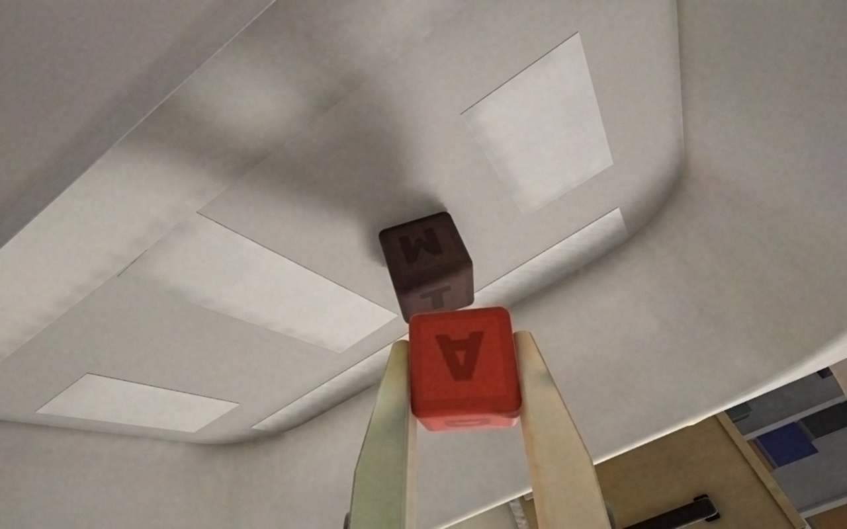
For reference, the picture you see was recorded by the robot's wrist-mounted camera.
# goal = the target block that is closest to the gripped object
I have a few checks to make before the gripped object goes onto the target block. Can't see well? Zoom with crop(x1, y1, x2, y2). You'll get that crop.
crop(260, 150, 560, 450)
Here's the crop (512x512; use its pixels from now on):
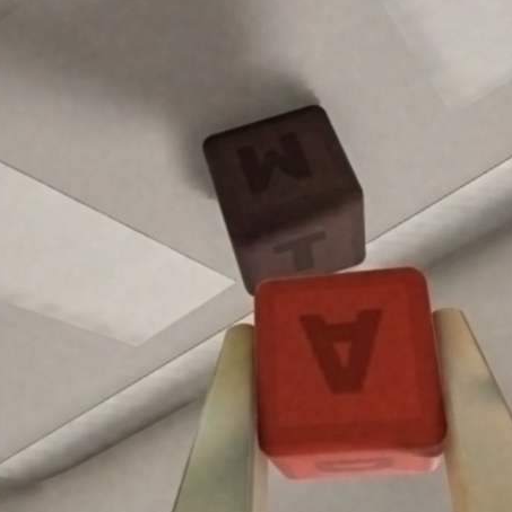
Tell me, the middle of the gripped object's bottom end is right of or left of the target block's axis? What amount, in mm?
Right, 4.3 mm
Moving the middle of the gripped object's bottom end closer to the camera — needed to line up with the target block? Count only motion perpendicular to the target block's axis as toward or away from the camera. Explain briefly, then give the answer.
Leading end at (342, 298), target block at (305, 252)
Gap along the axis ≈ 24.6 mm
Pushed straight on, it lands at (307, 211)
Its miss has a component of 37.6 px closer to the camera
Scale that way ≈ 2.23 px/mm
Offset = 37.6 / 2.23 = 16.9 mm
Answer: No
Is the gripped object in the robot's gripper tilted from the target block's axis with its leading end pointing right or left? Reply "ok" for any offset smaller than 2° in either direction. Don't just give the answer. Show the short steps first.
Leading end at (342, 298)
30 mm back along its center line: (354, 442)
If it were straight, that would be at (395, 428)
The difference has a component of 42.9 px left
At about 5.16 px/mm, that's 42.9 / 5.16 = 8.3 mm
Its tail end leans asin(8.3 / 30) = 16° that way, so its leading end points right
Answer: Right
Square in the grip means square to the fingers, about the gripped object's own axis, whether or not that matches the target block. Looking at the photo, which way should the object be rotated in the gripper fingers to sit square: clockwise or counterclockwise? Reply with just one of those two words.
clockwise
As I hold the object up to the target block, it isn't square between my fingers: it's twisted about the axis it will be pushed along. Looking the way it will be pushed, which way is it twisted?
Counterclockwise
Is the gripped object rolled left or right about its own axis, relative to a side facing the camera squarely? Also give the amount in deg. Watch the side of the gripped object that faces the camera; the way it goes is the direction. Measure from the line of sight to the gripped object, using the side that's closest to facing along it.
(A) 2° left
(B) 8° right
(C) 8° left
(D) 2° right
A
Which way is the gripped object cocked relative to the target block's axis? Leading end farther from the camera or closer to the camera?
Closer
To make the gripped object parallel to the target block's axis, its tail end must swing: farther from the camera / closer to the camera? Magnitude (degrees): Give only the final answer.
Closer, 6°
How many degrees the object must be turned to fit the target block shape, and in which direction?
3° clockwise
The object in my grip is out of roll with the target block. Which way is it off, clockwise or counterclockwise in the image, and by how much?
Counterclockwise, by 3°.
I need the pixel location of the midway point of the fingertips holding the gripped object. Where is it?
(345, 338)
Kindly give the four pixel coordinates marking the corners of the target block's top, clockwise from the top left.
(234, 237), (363, 196), (366, 266), (253, 302)
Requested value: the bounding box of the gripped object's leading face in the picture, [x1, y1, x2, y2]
[254, 260, 421, 329]
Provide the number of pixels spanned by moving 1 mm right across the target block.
3.9
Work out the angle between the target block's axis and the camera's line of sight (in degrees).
58°
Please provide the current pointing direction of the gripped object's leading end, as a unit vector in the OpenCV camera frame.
[-0.04, -0.87, 0.49]
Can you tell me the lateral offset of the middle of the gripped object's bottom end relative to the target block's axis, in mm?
17.4 mm
